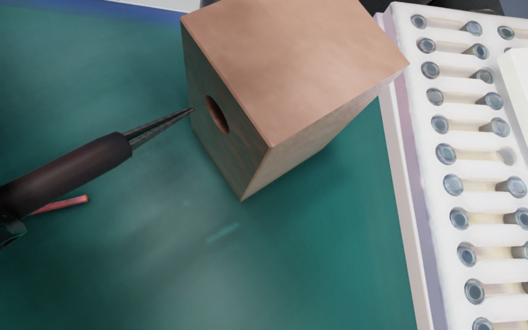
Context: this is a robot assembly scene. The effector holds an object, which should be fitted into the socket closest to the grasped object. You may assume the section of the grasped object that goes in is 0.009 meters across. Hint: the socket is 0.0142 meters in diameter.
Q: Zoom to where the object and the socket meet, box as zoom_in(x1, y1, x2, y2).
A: zoom_in(60, 40, 230, 210)
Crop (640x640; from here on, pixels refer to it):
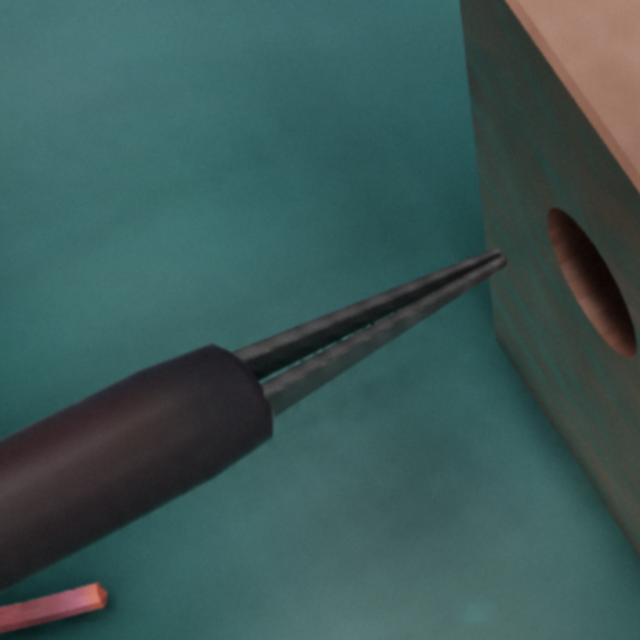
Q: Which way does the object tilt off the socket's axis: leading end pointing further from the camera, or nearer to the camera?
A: Further
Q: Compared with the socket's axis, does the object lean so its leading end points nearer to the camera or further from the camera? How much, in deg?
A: 9° further
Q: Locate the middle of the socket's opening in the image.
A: [591, 284]
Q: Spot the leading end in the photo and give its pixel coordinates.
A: [502, 256]
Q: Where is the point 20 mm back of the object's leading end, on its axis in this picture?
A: [279, 372]
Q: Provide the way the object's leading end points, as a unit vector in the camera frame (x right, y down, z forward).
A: [0.73, -0.51, 0.45]
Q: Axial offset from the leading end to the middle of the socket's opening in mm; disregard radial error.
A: 6 mm
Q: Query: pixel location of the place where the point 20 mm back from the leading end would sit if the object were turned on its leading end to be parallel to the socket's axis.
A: [274, 372]
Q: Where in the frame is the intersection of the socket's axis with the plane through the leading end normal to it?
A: [532, 315]
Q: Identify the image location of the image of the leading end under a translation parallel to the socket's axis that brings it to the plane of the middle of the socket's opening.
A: [563, 225]
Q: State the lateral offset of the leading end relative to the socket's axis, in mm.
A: 6
